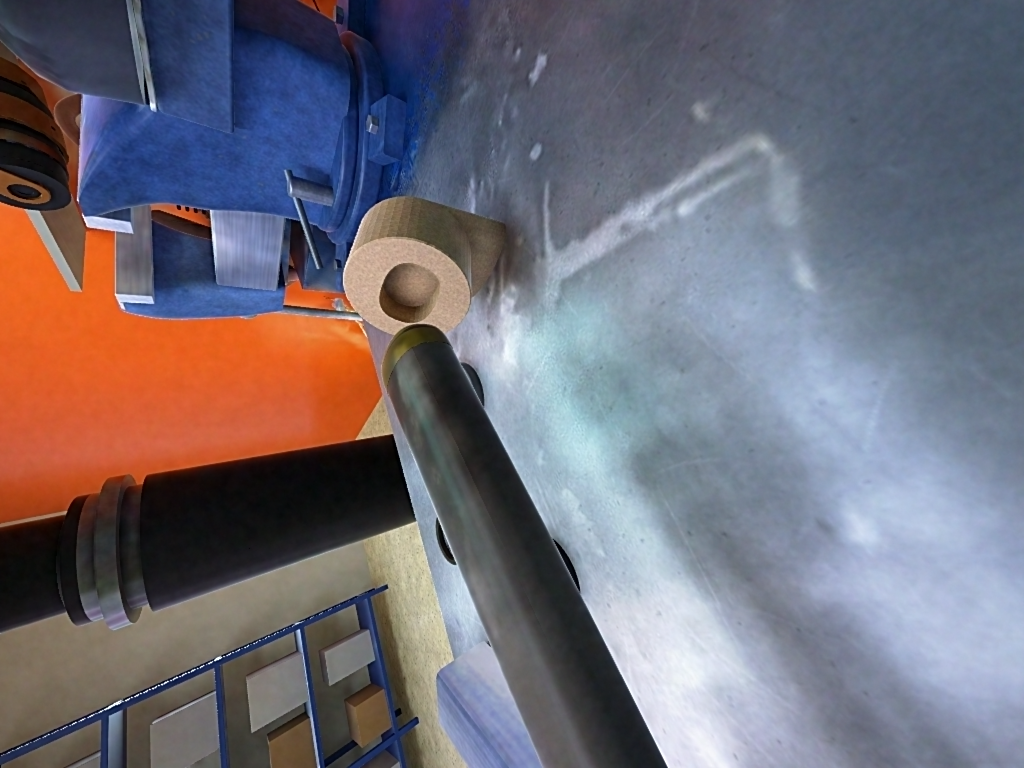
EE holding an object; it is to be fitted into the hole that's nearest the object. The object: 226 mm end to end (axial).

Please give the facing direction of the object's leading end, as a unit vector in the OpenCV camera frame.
[-0.46, -0.75, 0.47]
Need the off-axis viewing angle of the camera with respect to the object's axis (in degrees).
50°
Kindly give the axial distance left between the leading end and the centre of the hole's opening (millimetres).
35.9 mm
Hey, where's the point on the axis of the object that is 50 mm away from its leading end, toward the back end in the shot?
(466, 472)
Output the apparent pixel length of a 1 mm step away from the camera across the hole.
1.8
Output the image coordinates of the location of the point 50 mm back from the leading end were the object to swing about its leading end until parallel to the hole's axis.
(392, 486)
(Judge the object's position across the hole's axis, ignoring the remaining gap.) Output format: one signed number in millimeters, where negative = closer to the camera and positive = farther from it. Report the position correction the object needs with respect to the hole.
4.9
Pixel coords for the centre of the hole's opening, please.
(409, 295)
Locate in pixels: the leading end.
(410, 350)
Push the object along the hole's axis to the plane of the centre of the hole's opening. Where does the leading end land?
(418, 287)
